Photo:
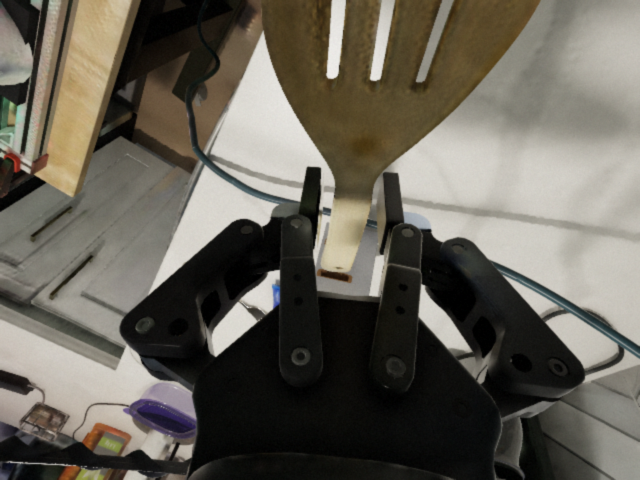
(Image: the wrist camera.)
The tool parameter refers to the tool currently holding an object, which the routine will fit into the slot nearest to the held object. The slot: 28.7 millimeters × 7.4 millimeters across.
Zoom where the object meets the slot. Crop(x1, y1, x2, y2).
crop(280, 190, 400, 310)
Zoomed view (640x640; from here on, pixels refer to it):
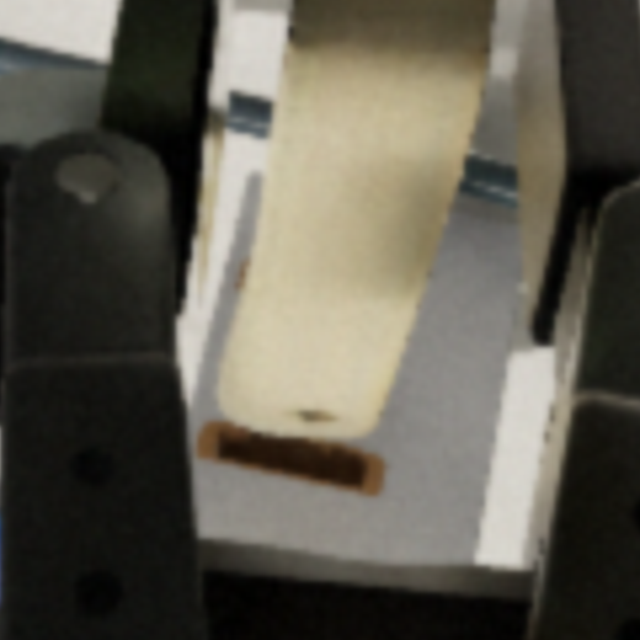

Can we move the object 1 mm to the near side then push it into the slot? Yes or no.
No. Swing the object's rear end 11 degrees to the far side, pivoting on its leading end. Turn it 7 degrees clockwise, as seen from its rear end. Then make that move, and guide it straight in.
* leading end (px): (296, 422)
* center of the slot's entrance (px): (291, 455)
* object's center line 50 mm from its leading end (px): (310, 346)
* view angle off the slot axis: 23 degrees
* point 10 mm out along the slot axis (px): (294, 433)
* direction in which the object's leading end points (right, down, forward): [0.00, 0.31, 0.95]

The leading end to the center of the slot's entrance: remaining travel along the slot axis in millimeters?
Hard to tell from this far: about 1 to 37 mm. A closer look would help.
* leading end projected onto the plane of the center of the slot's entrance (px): (292, 451)
